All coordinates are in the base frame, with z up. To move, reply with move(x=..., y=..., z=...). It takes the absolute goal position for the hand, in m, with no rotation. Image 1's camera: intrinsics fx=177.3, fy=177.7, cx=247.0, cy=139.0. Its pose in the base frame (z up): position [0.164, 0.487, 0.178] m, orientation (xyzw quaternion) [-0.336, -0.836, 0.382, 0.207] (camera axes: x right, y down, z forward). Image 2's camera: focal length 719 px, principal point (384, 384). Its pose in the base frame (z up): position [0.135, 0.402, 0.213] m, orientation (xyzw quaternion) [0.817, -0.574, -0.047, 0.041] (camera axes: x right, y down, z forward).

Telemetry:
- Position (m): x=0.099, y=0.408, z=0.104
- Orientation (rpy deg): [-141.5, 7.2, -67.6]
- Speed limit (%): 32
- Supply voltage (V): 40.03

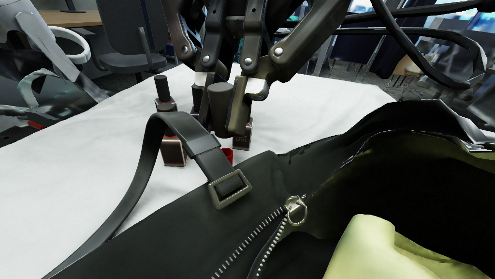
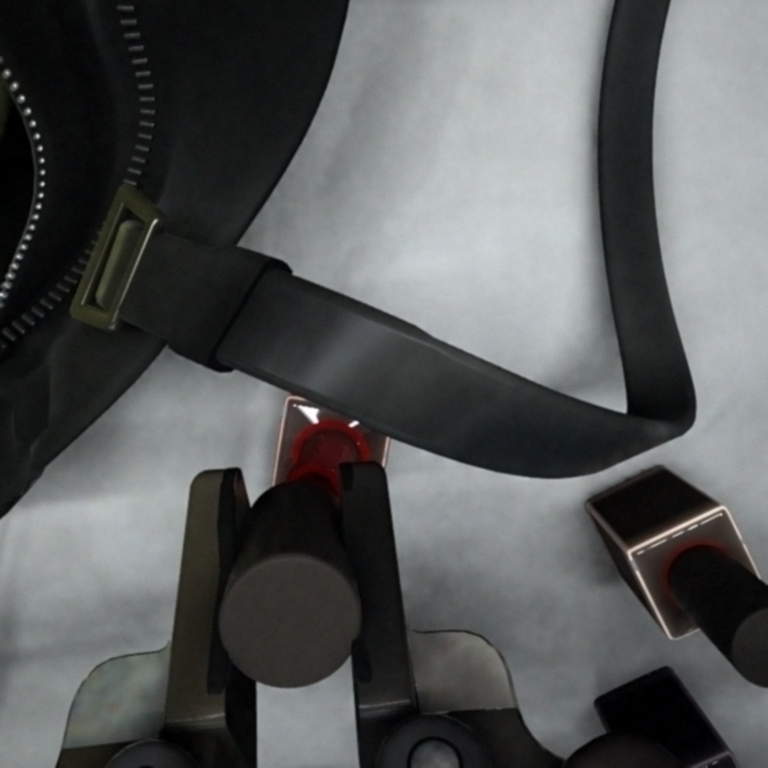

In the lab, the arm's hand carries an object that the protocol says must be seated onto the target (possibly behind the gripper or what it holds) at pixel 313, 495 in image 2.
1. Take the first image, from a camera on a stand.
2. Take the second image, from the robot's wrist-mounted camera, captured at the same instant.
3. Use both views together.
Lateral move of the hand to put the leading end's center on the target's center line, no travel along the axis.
move(x=0.099, y=0.408, z=0.104)
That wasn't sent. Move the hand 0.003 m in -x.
move(x=0.096, y=0.408, z=0.104)
